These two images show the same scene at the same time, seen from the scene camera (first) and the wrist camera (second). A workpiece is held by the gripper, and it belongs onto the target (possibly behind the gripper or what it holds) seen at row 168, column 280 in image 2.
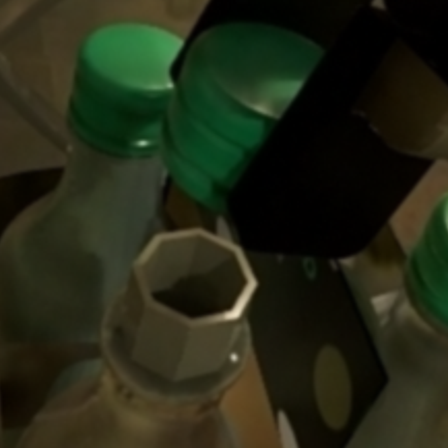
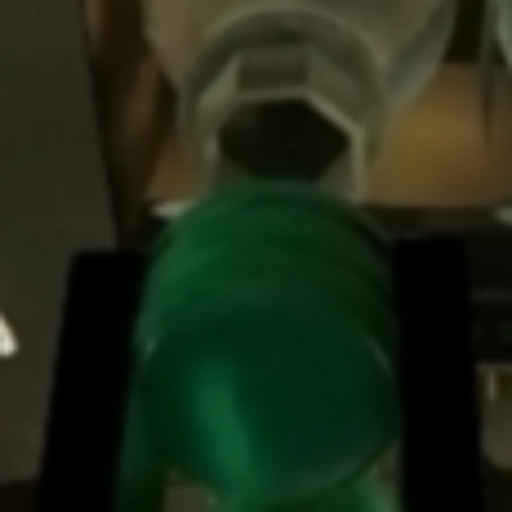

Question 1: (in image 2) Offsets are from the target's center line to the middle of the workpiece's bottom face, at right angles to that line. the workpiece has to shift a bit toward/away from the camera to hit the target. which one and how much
toward, 1.6 mm
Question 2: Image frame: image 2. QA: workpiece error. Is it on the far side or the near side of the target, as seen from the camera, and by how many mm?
Far side, 1.6 mm
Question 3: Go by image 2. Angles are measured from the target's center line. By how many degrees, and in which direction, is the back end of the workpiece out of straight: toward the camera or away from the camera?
4.0°, away from the camera
